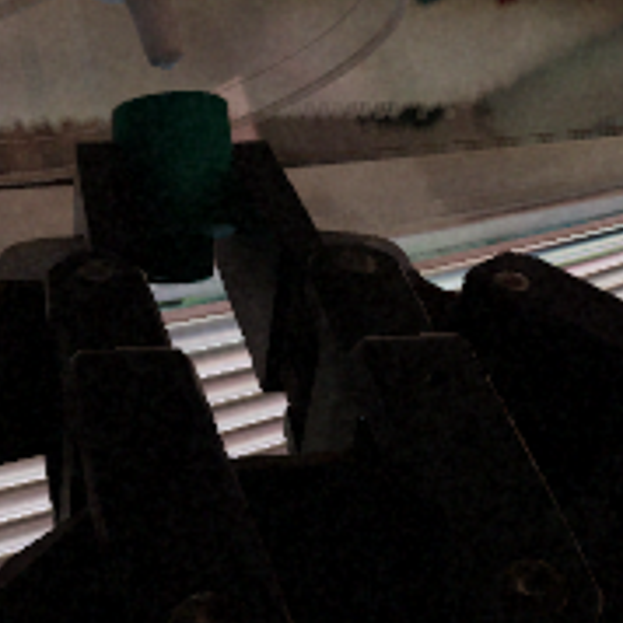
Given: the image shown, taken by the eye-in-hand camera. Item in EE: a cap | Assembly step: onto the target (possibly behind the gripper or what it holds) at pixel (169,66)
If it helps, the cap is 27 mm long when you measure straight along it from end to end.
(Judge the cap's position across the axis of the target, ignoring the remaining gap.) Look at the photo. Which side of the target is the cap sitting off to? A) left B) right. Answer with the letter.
A

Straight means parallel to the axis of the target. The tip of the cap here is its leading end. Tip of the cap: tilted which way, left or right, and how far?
12° to the right
